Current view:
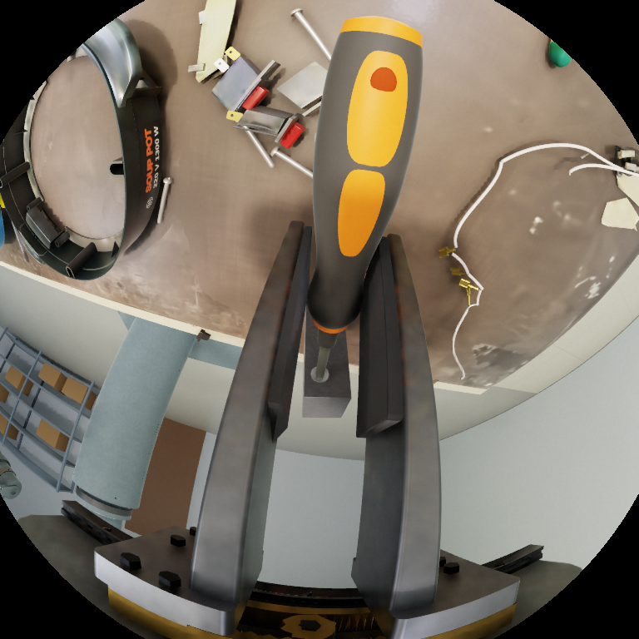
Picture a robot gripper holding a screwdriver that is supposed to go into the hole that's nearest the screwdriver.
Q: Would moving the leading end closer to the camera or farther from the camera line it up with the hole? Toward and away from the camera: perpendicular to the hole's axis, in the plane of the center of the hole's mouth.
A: Farther

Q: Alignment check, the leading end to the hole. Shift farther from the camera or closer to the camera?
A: Farther

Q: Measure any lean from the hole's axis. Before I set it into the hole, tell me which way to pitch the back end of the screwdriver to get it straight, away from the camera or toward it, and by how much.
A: Away from the camera by 5°

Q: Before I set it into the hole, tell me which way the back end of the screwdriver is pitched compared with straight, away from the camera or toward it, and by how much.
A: Toward the camera by 5°

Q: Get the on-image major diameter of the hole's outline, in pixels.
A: 17 px

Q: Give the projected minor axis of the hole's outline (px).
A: 15 px

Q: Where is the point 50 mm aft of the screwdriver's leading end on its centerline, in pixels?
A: [327, 336]

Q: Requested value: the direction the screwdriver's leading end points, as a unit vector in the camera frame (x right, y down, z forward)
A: [-0.08, 0.57, 0.82]

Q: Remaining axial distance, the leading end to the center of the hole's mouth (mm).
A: 0 mm

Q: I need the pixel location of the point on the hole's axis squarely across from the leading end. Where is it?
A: [319, 373]

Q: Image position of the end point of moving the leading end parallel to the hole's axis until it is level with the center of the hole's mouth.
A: [318, 379]
